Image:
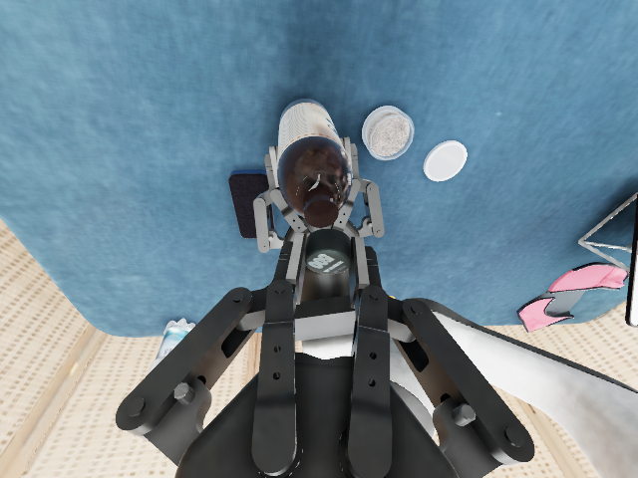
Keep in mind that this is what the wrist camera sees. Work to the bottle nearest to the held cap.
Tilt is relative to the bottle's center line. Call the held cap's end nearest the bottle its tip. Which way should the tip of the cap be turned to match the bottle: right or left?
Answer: Left
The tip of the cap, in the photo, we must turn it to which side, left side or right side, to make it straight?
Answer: left
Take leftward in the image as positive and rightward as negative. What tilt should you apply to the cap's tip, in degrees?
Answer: 11°
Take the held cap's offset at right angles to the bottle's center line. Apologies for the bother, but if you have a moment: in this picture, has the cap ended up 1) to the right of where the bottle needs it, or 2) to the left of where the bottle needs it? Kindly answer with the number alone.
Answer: 1
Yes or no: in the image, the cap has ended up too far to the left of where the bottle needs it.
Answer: No
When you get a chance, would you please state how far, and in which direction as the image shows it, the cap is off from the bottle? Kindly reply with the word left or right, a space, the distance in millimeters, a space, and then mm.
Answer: right 1.2 mm
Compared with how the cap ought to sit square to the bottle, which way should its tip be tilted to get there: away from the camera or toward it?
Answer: Away from the camera
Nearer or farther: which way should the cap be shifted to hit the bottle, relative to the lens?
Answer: Nearer
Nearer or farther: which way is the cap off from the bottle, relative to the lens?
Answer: Farther
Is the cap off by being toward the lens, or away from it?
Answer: Away from the lens, 4.2 mm.
